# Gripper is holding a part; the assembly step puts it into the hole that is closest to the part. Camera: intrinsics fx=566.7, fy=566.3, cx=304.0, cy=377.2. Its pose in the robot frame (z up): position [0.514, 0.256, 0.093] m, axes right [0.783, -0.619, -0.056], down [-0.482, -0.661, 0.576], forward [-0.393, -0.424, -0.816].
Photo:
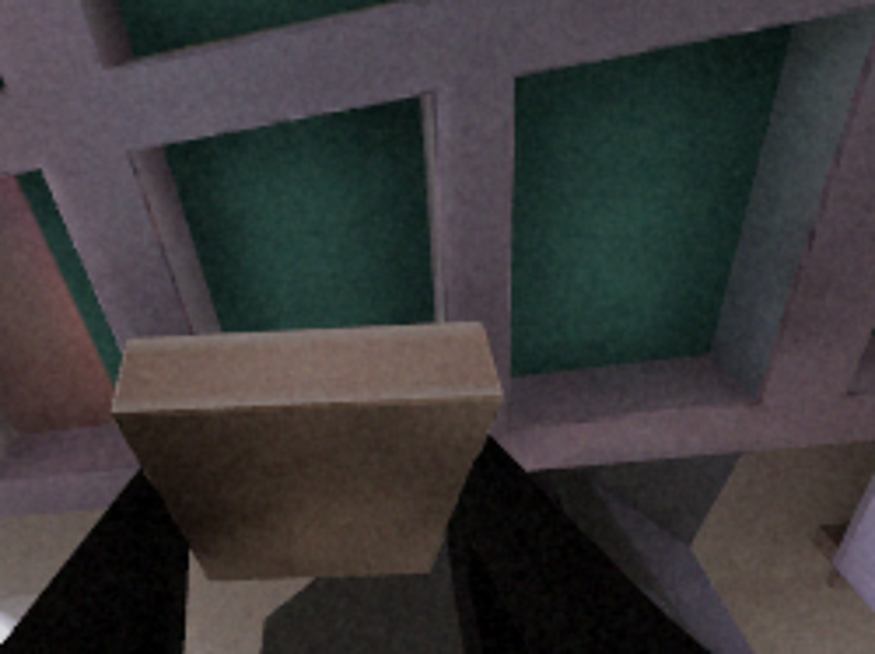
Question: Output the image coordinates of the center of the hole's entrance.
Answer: (312, 311)

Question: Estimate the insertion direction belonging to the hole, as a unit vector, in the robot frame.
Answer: [0.00, 0.00, -1.00]

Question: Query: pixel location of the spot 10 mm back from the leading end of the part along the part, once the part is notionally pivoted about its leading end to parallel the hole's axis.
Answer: (308, 503)

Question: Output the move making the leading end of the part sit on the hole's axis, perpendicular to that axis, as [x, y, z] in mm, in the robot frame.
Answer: [6.5, 9.5, 0.0]

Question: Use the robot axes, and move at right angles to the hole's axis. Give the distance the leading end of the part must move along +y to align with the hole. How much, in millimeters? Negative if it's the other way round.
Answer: +9.5

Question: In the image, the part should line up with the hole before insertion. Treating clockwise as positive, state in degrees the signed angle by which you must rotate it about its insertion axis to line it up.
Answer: -8°

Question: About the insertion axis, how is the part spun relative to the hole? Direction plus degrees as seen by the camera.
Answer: CW 8°

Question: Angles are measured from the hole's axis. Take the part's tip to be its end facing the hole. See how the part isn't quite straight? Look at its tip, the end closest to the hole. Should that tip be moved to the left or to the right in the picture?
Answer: Right

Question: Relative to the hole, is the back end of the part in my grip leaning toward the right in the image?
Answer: Yes

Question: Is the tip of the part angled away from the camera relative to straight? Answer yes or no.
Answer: no

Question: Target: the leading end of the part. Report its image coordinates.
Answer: (311, 449)

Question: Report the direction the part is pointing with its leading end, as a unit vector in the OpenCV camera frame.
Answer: [-0.02, -0.80, 0.59]

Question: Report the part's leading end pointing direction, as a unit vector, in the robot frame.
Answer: [0.13, 0.29, -0.95]

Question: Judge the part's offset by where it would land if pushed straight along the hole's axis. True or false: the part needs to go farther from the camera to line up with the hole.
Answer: False

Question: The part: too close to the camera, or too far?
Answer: Too far

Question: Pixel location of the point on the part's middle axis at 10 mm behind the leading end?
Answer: (314, 516)

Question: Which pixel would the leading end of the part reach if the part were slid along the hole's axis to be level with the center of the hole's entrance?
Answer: (316, 371)

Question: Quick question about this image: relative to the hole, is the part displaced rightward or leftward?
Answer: It's displaced rightward.

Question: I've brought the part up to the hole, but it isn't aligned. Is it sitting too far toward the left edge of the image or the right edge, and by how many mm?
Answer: The right edge, 1.4 mm

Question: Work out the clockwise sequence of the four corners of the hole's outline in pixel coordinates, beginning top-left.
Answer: (127, 150), (433, 91), (452, 433), (234, 455)

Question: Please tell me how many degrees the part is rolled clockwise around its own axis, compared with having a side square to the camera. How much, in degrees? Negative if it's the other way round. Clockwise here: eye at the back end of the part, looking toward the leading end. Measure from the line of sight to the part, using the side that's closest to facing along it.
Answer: -1
